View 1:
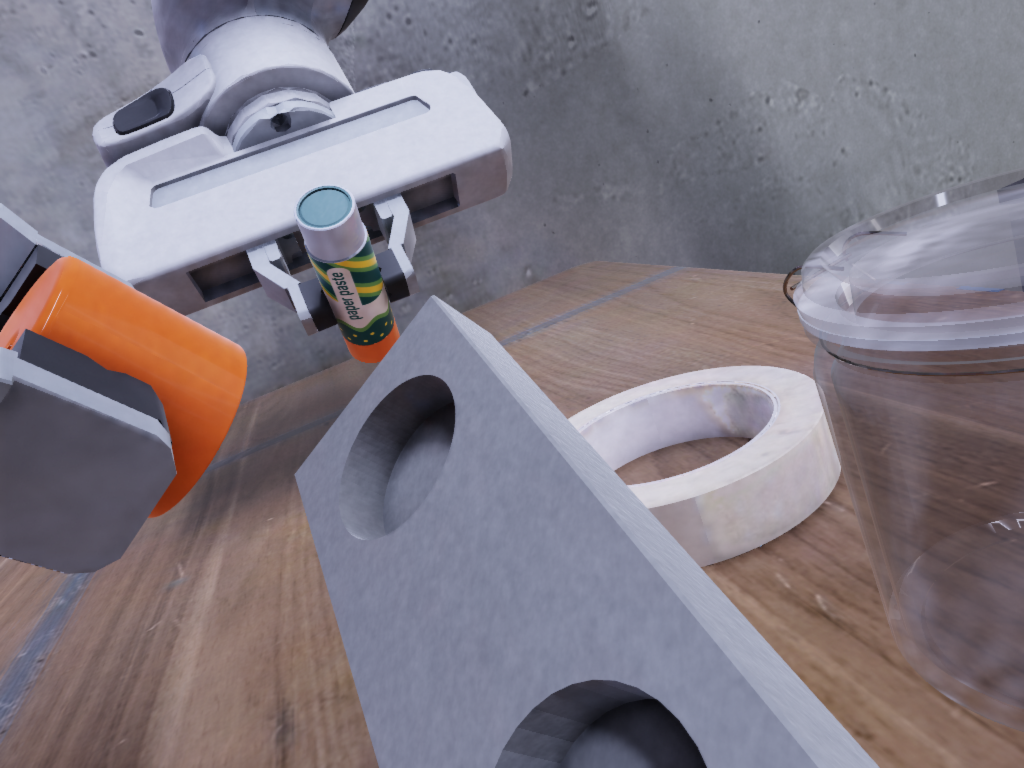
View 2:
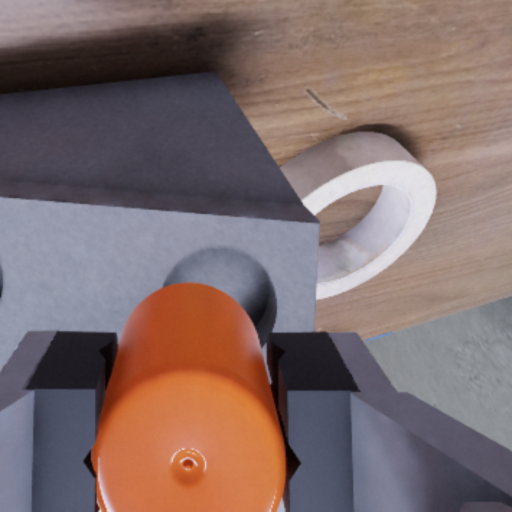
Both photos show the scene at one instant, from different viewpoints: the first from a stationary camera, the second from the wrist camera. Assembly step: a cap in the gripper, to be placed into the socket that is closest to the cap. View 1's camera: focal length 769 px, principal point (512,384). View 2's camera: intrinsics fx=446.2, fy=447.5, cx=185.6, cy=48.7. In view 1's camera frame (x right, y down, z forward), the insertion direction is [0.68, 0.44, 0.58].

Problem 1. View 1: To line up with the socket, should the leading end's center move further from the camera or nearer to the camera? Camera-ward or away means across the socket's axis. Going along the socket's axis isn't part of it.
Further

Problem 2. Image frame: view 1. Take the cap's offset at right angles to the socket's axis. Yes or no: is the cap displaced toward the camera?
Yes

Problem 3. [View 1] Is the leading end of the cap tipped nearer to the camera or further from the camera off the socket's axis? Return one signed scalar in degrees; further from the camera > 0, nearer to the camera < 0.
1

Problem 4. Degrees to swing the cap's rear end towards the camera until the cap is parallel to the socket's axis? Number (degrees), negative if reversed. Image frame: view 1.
-1

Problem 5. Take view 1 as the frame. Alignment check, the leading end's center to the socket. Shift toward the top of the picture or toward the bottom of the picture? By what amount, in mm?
9.5 mm up
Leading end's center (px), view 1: (190,427)
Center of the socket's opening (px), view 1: (394,454)
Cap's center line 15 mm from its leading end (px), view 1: (83,379)
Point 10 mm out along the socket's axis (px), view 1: (347,430)
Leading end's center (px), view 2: (189,355)
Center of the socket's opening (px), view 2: (218,306)
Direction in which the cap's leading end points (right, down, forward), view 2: [0.01, 0.07, 1.00]
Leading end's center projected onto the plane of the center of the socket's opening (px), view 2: (187,276)
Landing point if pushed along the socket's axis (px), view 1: (383,512)

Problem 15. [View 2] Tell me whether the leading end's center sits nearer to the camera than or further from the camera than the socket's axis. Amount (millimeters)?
8.1 mm nearer

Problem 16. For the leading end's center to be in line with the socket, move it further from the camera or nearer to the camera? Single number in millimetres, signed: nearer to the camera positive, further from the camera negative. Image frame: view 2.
-8.1
